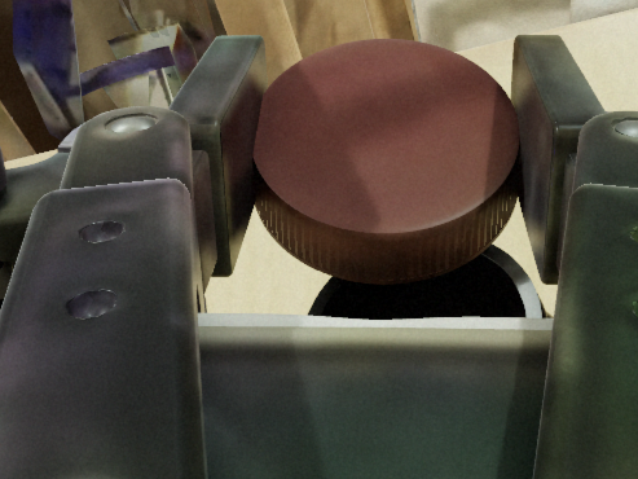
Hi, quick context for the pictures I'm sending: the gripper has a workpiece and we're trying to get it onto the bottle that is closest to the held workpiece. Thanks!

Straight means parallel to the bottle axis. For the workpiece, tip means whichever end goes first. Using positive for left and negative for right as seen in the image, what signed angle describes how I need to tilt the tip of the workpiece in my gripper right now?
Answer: -12°
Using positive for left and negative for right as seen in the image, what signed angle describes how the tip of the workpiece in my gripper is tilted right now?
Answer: 12°
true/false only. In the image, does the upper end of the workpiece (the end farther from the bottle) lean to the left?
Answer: false
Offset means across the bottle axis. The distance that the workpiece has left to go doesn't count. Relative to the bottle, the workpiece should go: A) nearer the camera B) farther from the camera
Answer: A
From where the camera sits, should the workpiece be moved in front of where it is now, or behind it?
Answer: in front
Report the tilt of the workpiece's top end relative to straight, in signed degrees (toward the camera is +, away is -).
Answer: +9°
